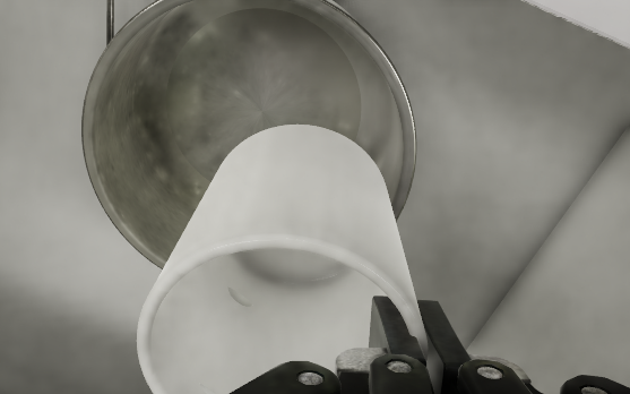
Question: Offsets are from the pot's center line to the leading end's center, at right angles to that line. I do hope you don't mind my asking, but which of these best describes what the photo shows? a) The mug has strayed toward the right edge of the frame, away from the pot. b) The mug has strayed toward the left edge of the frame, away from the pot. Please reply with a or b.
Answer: a

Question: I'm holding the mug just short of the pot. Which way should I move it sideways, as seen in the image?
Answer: Left.

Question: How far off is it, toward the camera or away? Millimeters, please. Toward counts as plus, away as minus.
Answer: -12.3 mm

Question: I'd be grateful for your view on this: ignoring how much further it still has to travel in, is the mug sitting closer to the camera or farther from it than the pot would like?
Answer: farther

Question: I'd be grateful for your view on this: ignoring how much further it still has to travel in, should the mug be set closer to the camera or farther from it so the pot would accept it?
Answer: closer
